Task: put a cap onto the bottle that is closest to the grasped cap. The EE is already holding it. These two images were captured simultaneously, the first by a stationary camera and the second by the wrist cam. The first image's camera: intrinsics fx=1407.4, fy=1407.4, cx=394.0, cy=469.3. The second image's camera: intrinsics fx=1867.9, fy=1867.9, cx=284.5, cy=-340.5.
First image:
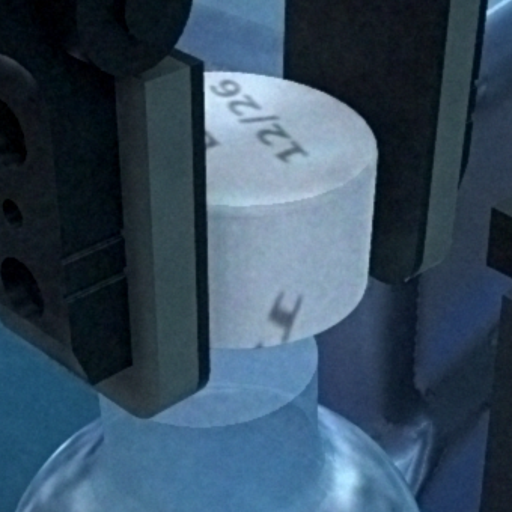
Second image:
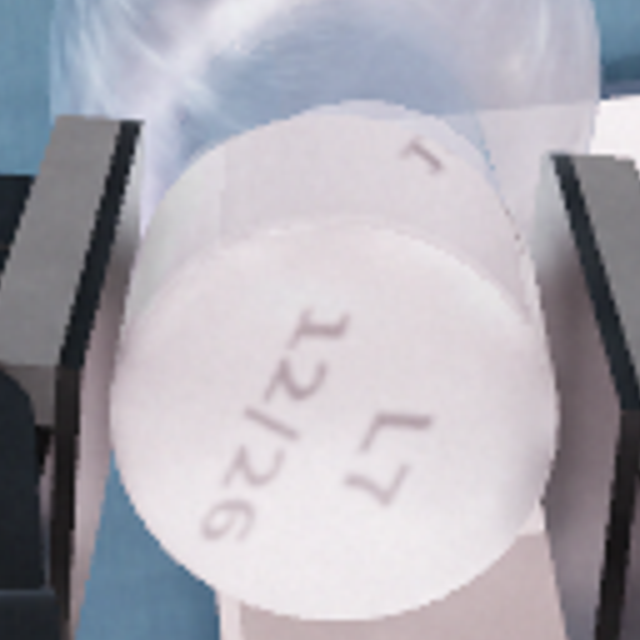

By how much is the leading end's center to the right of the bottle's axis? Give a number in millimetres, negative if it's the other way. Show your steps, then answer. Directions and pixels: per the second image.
Leading end at (332, 303), bottle at (357, 243)
Gap along the axis ≈ 10.7 mm
Pushed straight on, it lands at (323, 235)
Its miss has a component of 32.8 px left
Scale that way ≈ 11.8 px/mm
Offset = 32.8 / 11.8 = 2.8 mm
Answer: -2.8

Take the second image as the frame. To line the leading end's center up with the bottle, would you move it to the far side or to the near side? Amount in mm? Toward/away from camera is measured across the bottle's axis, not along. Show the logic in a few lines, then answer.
The second image: leading end at (332, 303), bottle at (357, 243)
The first image: leading end at (225, 270), bottle at (207, 355)
Let g be the gap along the axis, d the offset away from the second image's camera, and s the offset to the right in the second image
s ≈ -2.8 mm
In the second image it looks 4.1 mm out along the axis: 0.49 g + 0.87 d + 0.02 s = 4.1
In the first image it looks 9.4 mm out along the axis: 0.79 g + 0.37 d - 0.48 s = 9.4
Solving: g = 10.8 mm, d = -1.3 mm
Answer: Far side, 1.3 mm

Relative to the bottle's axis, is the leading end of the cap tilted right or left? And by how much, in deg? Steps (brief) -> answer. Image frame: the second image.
Leading end at (332, 303)
10 mm back along its center line: (331, 375)
If it were straight, that would be at (341, 375)
The difference has a component of 9.9 px left
At about 13.56 px/mm, that's 9.9 / 13.56 = 0.7 mm
Its back end leans asin(0.7 / 10) = 4° that way, so its leading end points right
Answer: Right, 4°

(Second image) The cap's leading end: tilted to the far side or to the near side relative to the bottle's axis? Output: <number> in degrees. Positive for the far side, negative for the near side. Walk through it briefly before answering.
Leading end at (332, 303)
10 mm back along its center line: (331, 375)
If it were straight, that would be at (341, 375)
The difference has a component of 1.9 px to the near side
At about 12.24 px/mm, that's 1.9 / 12.24 = 0.2 mm
Its back end leans asin(0.2 / 10) = 1° that way, so its leading end points to the far side
Answer: +1
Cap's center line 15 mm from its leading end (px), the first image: (227, 149)
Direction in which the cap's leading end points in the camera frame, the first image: [-0.09, 0.77, 0.63]
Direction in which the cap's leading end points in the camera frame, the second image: [0.03, -0.19, 0.98]
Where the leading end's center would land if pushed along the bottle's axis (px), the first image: (229, 346)

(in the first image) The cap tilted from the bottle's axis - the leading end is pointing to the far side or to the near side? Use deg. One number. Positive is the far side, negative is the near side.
-3

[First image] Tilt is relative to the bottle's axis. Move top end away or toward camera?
toward
